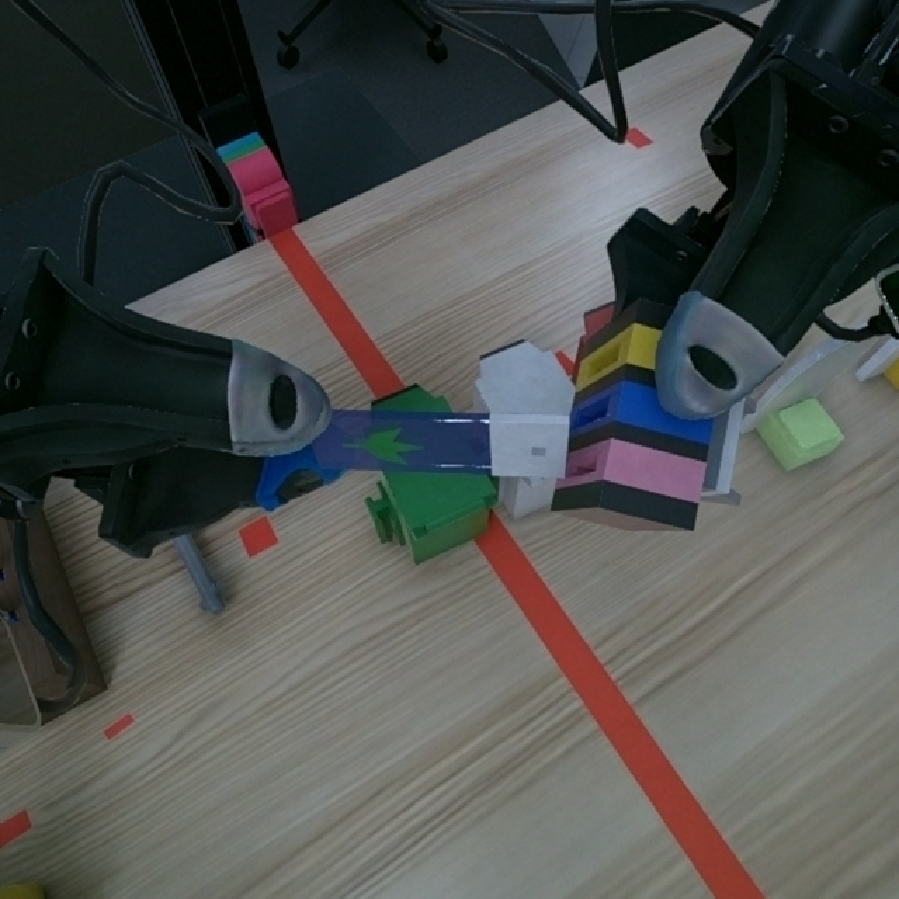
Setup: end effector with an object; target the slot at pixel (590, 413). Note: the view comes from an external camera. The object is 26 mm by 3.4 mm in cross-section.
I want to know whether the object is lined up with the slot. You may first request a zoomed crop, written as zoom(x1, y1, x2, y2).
zoom(220, 180, 730, 690)
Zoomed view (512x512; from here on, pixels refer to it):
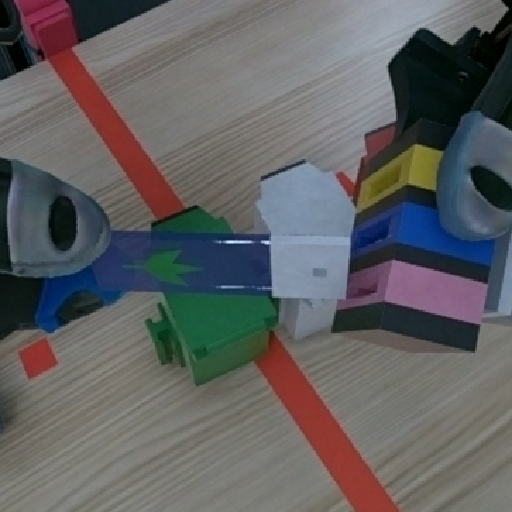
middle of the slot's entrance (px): x=371, y=234
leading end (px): x=349, y=269
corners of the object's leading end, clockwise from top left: x=351, y=235, x=351, y=245, x=346, y=299, x=346, y=290
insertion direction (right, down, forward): [0.96, 0.24, 0.12]
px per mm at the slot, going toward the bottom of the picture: 3.4
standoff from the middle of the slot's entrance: 5.5 mm
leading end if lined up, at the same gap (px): x=354, y=230
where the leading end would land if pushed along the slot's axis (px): x=367, y=273
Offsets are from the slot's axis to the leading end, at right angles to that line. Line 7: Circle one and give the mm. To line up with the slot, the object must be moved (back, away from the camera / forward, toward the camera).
Back, away from the camera, 5.3 mm
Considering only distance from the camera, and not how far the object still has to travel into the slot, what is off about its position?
It is too close to the camera
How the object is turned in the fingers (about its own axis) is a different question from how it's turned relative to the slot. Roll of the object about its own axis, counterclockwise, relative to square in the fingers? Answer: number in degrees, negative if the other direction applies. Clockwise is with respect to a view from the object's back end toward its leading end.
14
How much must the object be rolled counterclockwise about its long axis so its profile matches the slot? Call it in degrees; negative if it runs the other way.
-29
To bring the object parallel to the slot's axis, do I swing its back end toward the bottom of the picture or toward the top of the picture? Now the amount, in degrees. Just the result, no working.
up, 13°
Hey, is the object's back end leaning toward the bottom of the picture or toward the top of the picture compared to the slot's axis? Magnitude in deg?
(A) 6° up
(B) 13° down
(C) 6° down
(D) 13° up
B
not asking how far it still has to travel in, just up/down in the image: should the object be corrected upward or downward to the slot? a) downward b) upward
b
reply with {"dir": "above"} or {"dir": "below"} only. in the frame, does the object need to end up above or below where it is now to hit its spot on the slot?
{"dir": "above"}
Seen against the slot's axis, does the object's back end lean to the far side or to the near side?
far side
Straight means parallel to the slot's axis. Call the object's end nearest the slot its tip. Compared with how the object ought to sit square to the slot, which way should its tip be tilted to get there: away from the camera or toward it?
Away from the camera
